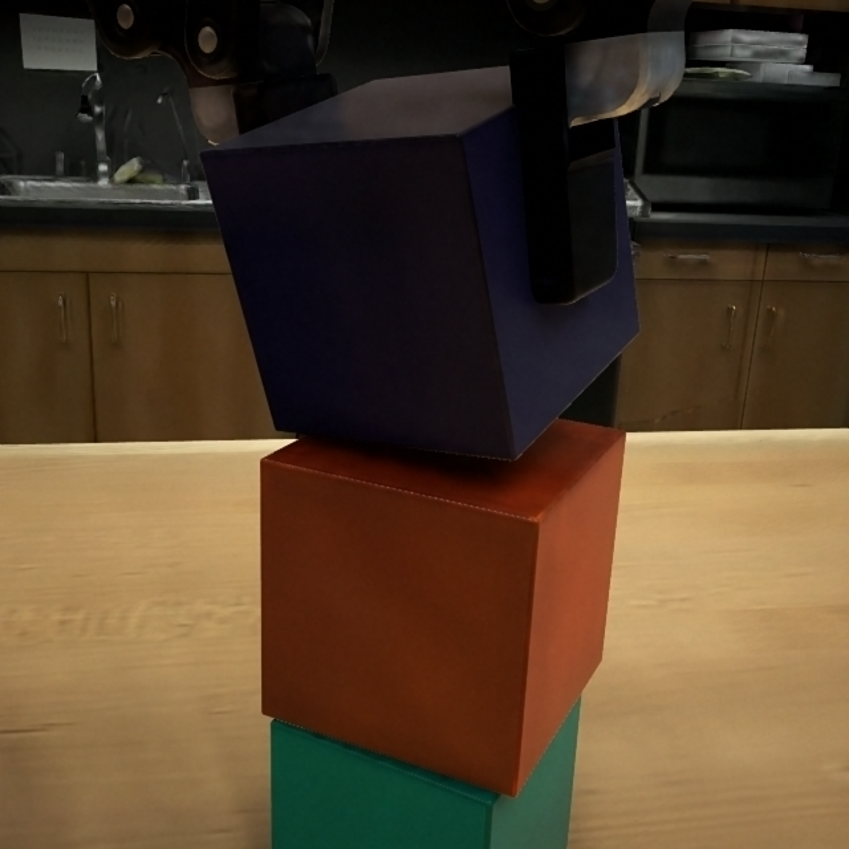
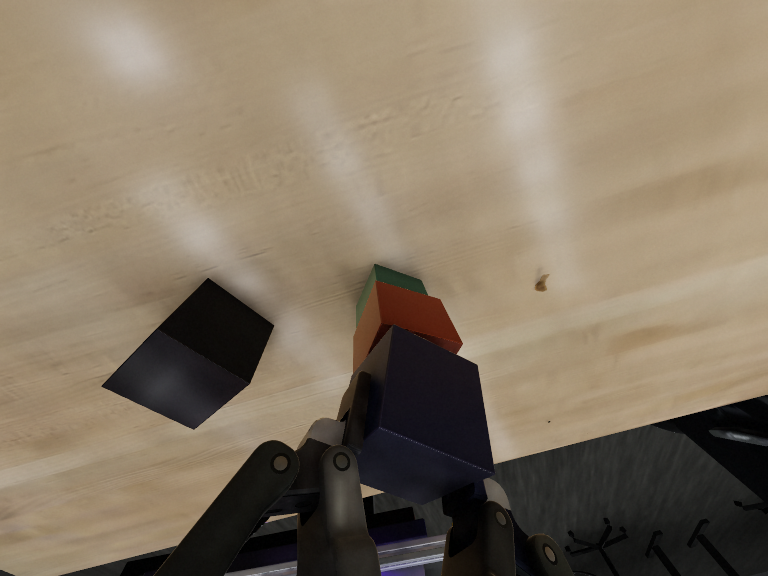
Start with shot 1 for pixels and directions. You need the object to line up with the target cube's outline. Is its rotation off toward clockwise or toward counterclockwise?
It's off toward clockwise.

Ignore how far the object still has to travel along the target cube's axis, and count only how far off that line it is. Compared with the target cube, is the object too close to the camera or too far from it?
Too far

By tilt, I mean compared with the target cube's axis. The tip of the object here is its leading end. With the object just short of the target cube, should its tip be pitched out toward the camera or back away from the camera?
Out toward the camera

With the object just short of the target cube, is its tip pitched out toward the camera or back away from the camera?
Back away from the camera

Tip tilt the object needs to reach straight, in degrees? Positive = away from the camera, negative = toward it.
-8°

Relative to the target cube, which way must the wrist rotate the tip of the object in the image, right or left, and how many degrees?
Left, 13 degrees

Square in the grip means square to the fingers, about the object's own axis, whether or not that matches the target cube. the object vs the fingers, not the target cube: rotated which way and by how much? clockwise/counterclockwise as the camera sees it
clockwise, 2°

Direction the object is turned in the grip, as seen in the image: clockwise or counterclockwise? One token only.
clockwise

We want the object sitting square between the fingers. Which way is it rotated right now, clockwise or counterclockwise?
Right now it's rotated clockwise, by 2°.

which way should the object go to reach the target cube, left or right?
left
